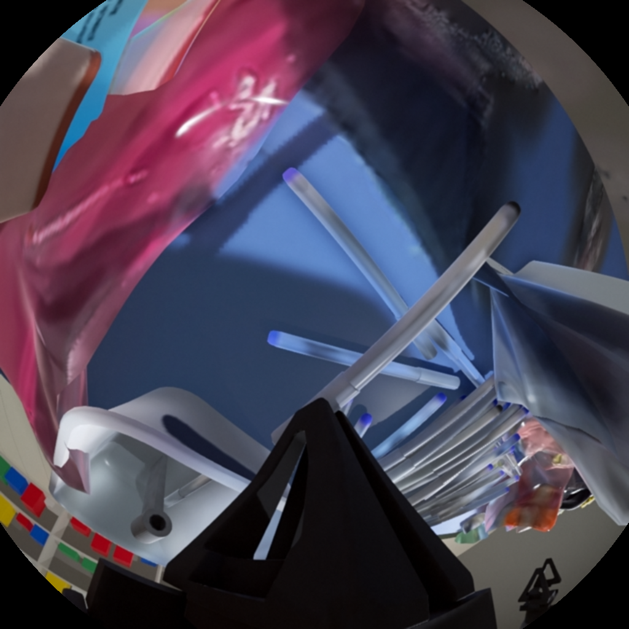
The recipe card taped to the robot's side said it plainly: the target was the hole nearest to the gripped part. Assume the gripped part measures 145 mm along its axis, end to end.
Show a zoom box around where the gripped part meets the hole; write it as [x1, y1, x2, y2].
[100, 339, 390, 629]
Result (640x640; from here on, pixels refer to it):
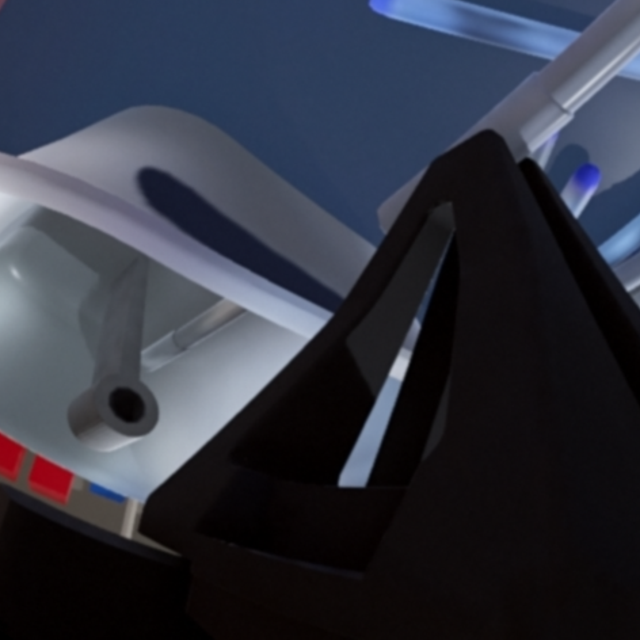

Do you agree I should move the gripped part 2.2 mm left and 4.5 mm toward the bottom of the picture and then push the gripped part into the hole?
Yes. It's already straight, so go ahead.
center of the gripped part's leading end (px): (392, 228)
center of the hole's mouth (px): (127, 405)
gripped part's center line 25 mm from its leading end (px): (483, 154)
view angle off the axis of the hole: 26°
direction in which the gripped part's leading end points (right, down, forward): [-0.70, 0.70, 0.14]
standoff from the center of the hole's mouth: 129.1 mm
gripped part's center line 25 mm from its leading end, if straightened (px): (484, 155)
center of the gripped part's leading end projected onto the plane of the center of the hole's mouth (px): (138, 399)
